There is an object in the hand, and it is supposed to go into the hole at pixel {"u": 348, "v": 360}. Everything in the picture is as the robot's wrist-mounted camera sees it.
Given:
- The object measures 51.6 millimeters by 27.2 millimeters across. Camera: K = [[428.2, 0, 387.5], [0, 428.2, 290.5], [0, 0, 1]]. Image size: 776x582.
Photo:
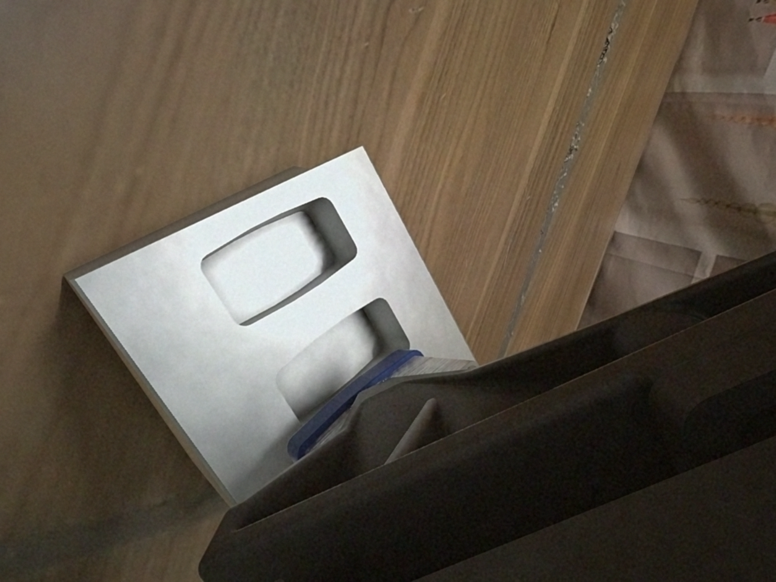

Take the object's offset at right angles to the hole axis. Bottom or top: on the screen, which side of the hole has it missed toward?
bottom

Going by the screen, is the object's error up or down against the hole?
The error is down on the screen.
